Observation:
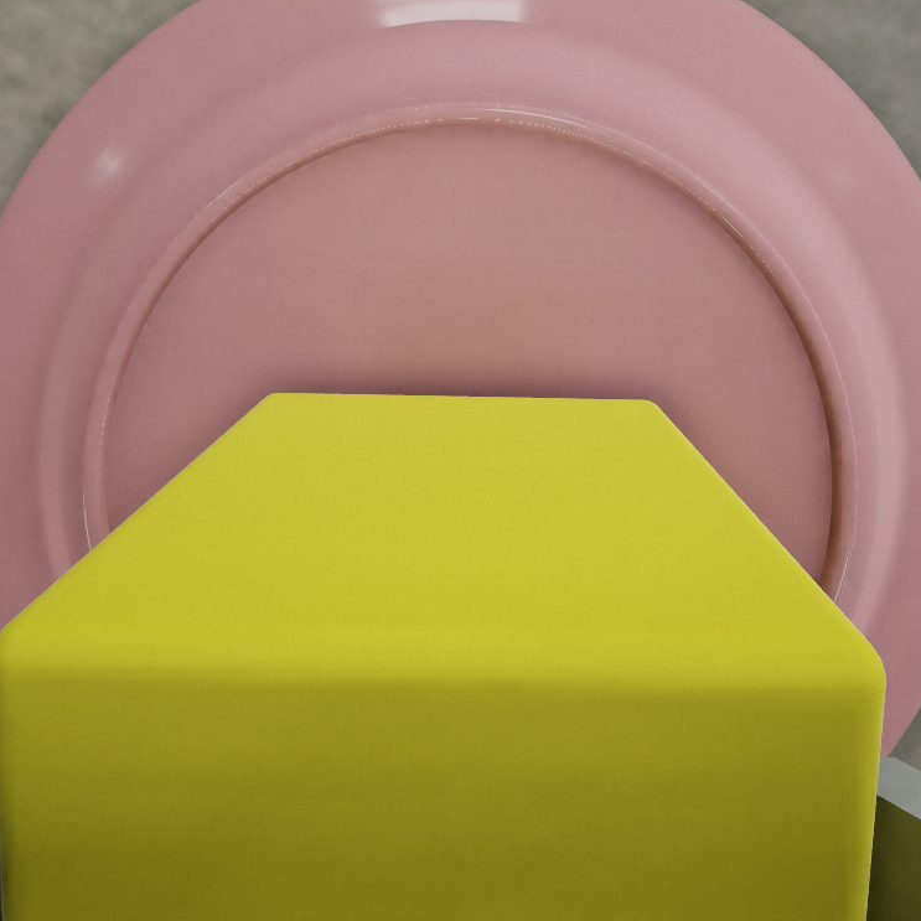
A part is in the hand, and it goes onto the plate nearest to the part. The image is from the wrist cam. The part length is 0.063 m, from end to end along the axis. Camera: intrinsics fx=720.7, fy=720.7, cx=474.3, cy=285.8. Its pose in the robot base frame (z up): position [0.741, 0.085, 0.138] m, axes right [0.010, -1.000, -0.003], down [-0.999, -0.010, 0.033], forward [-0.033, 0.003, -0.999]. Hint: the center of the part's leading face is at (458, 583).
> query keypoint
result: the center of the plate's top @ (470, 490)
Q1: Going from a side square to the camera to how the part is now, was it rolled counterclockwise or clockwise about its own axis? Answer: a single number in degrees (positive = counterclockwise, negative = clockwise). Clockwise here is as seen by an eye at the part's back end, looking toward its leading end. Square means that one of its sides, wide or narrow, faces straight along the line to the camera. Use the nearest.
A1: 2

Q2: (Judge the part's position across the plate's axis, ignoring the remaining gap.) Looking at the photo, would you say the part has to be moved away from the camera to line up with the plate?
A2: No

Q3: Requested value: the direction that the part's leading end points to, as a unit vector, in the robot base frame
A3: [0.07, 0.00, -1.00]

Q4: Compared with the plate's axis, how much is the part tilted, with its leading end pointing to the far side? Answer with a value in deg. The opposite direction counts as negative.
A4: -4

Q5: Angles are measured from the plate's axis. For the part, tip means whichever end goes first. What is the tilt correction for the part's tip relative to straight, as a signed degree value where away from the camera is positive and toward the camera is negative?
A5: +4°

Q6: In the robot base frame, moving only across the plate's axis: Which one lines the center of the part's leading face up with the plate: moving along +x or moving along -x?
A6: +x

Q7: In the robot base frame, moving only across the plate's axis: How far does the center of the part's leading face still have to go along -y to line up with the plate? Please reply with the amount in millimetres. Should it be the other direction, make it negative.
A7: 1.7

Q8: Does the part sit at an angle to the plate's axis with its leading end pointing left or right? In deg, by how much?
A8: 0°

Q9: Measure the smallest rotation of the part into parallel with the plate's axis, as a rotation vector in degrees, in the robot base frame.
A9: [0, 4, 0]
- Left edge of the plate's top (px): (102, 473)
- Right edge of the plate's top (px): (838, 507)
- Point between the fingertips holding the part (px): (450, 716)
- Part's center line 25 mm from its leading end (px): (451, 691)
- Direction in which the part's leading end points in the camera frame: [0.01, -0.11, 0.99]
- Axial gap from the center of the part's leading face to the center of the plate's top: 4.9 mm
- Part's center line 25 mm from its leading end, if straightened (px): (452, 676)
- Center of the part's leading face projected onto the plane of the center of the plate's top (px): (458, 570)
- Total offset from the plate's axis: 13.1 mm
